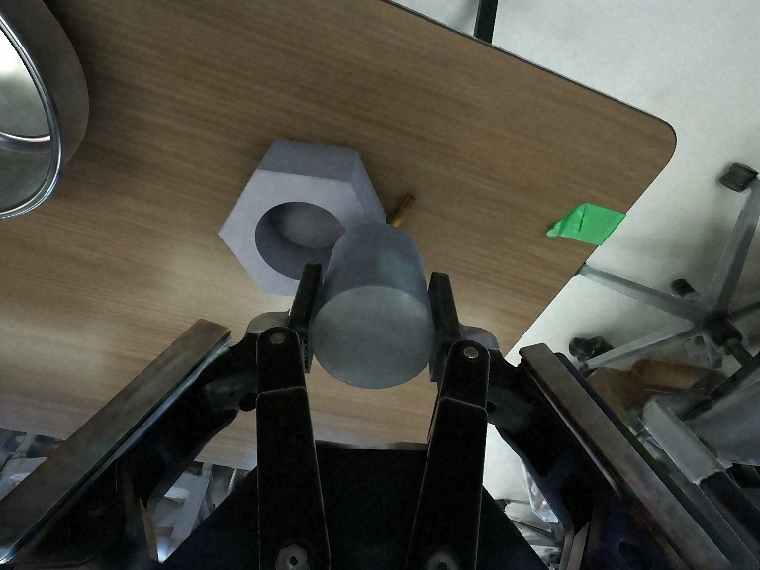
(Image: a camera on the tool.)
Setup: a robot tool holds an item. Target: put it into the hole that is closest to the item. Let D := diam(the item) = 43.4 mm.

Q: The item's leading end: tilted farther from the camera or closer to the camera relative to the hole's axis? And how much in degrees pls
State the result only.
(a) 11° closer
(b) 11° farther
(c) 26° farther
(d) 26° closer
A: b

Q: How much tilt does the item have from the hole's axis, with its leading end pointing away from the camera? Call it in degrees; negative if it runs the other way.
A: 11

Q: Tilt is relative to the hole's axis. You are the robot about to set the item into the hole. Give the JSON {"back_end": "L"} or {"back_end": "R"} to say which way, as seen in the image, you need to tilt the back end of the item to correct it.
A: {"back_end": "R"}

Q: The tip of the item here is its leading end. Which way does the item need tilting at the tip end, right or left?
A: Left
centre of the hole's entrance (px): [302, 244]
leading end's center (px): [375, 264]
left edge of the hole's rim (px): [254, 236]
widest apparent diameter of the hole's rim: 97 px
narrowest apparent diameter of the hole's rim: 77 px
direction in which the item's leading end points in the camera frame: [0.00, -0.47, 0.88]
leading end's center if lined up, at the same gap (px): [298, 259]
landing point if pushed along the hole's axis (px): [376, 249]
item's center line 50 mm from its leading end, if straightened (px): [372, 342]
